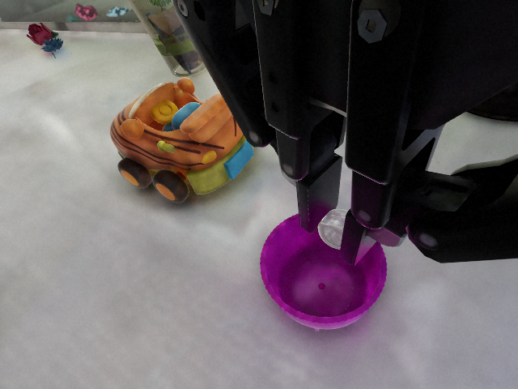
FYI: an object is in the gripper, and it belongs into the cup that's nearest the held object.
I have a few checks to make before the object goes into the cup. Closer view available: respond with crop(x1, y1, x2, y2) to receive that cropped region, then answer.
crop(220, 130, 460, 370)
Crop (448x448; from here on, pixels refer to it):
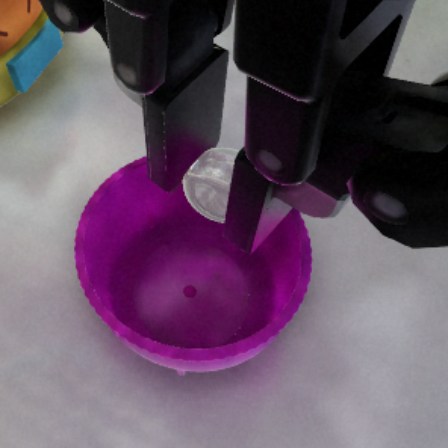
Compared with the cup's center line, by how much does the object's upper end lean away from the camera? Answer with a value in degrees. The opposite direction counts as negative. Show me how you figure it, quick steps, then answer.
Bottom at (224, 189)
10 mm back along its center line: (227, 168)
If it were straight, that would be at (225, 166)
The difference has a component of 1.7 px toward the camera
At about 3.3 px/mm, that's 1.7 / 3.3 = 0.5 mm
Its upper end leans asin(0.5 / 10) = 3° that way, so its bottom points away from the camera
=> -3
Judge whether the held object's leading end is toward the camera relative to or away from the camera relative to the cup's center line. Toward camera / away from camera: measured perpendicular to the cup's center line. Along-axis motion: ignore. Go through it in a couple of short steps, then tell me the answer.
Bottom at (224, 189), cup at (187, 238)
Gap along the axis ≈ 5.0 mm
Pushed straight in, it lands at (224, 199)
Its miss has a component of 40.7 px away from the camera
Scale that way ≈ 3.33 px/mm
Offset = 40.7 / 3.33 = 12.2 mm
=> away
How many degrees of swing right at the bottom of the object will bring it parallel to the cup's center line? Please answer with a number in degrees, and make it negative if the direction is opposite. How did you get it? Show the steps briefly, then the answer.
Bottom at (224, 189)
10 mm back along its center line: (227, 168)
If it were straight, that would be at (225, 166)
The difference has a component of 1.7 px right
At about 4.24 px/mm, that's 1.7 / 4.24 = 0.4 mm
Its upper end leans asin(0.4 / 10) = 2° that way, so its bottom points left
=> 2
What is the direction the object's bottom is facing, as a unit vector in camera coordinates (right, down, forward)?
[0.15, 0.61, 0.77]
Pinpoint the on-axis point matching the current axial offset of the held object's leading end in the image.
(186, 228)
